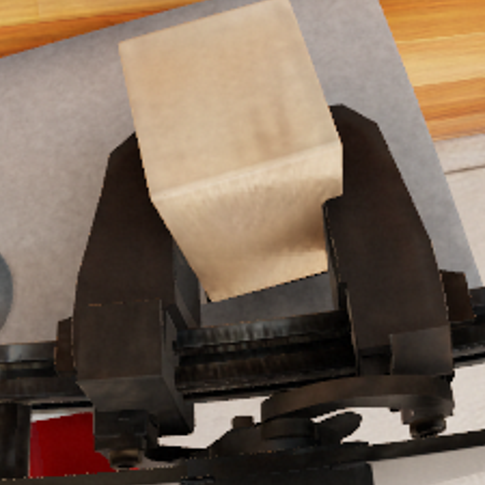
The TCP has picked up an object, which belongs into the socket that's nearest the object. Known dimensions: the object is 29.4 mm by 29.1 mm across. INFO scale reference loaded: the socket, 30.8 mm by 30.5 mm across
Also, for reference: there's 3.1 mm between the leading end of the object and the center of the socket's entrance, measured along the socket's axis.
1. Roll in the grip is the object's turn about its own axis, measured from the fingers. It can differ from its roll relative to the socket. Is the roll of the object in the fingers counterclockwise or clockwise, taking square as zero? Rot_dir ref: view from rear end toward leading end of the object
counterclockwise

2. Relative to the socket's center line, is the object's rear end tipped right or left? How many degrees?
right, 1.1°

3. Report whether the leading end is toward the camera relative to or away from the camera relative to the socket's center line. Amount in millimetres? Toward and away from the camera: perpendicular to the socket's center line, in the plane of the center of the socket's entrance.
toward, 1.8 mm
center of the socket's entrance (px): [252, 224]
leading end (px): [260, 224]
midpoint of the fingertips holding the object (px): [248, 152]
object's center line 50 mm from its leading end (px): [231, 122]
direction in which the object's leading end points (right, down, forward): [0.14, 0.48, 0.86]
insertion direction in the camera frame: [0.16, 0.47, 0.87]
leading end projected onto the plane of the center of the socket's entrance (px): [261, 229]
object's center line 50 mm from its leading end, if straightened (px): [227, 126]
